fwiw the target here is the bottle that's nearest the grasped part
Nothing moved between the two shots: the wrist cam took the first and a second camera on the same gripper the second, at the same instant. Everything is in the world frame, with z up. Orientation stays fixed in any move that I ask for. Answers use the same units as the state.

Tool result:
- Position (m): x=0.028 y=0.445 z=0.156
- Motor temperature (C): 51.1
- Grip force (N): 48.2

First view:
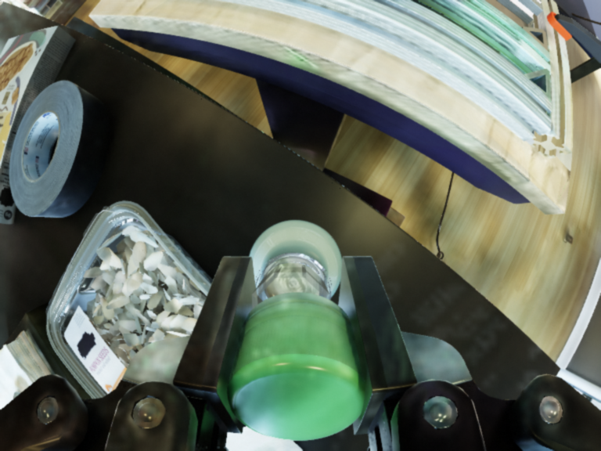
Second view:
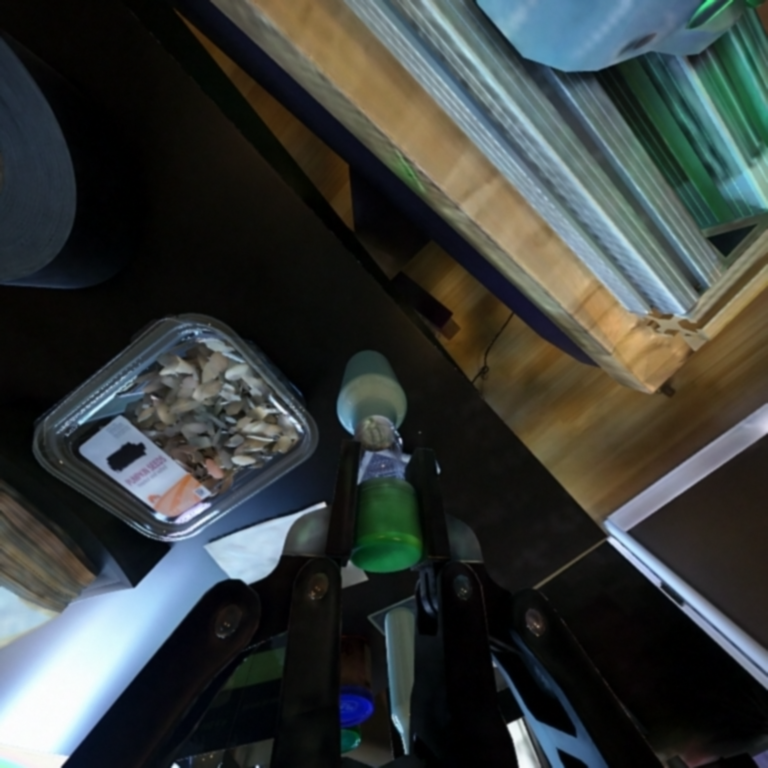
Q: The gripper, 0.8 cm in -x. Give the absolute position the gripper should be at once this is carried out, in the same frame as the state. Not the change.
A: x=0.020 y=0.445 z=0.156
